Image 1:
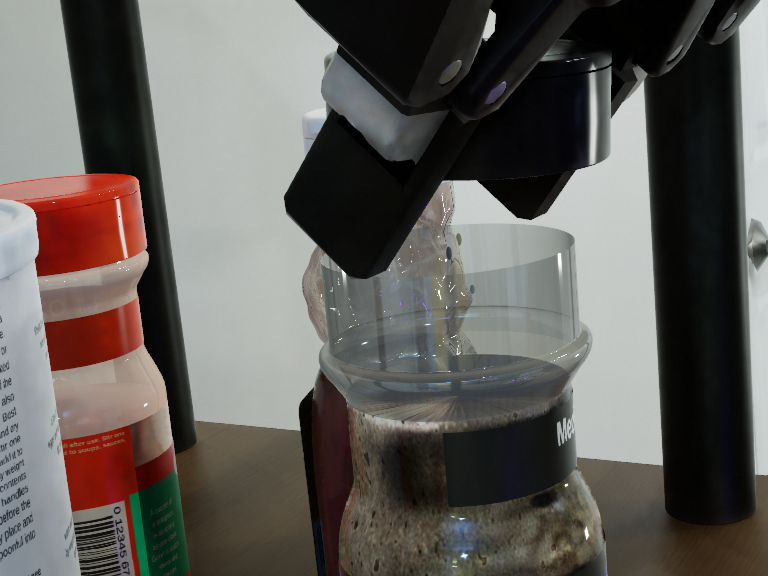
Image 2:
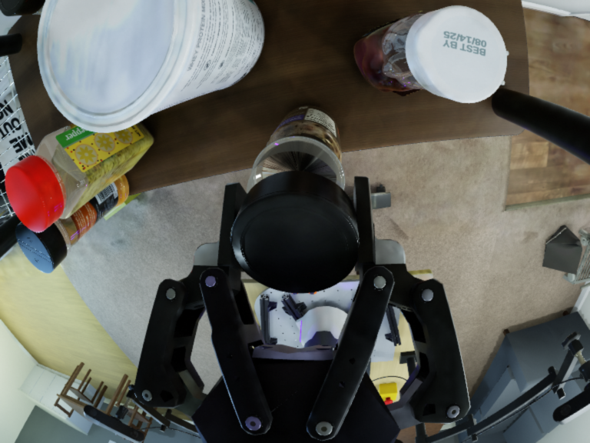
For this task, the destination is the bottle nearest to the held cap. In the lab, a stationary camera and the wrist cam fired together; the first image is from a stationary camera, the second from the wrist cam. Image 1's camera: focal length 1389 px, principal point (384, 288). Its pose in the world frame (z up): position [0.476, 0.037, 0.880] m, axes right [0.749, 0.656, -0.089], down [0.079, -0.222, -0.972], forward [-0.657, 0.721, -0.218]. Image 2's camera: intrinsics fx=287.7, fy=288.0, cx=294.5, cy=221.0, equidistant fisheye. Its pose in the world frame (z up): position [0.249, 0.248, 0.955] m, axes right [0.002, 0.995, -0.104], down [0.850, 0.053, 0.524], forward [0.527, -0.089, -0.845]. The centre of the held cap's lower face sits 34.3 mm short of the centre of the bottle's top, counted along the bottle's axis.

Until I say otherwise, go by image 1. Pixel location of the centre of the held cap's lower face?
(468, 154)
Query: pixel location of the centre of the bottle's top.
(453, 336)
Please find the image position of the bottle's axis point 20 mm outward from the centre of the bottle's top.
(445, 233)
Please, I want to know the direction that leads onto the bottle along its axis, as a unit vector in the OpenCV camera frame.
[0.09, 0.97, 0.22]
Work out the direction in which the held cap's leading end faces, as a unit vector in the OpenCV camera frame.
[0.03, 0.97, 0.26]
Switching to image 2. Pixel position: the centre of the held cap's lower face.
(298, 223)
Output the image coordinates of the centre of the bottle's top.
(297, 183)
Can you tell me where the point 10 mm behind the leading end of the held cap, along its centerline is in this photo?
(295, 237)
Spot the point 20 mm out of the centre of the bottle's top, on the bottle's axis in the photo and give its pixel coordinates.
(293, 200)
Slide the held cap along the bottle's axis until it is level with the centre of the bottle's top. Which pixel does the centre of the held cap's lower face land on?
(303, 190)
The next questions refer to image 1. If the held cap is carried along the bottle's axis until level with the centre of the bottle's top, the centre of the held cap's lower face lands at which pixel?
(481, 334)
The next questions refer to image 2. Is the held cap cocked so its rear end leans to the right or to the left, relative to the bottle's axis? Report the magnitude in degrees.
right, 1 degree
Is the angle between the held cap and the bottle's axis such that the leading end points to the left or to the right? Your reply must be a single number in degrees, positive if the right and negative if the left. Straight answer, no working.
-1
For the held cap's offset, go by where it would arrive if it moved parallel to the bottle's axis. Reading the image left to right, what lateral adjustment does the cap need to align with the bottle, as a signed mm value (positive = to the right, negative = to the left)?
-4.3 mm
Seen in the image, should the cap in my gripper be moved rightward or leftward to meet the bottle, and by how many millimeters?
Leftward, 4.3 mm
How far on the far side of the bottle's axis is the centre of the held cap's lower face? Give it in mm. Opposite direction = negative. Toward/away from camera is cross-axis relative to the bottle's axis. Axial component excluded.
3.1
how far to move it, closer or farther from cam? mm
closer, 3.1 mm
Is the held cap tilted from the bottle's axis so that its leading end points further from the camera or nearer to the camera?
nearer
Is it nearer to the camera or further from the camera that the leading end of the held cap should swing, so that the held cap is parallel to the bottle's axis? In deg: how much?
further, 4 degrees
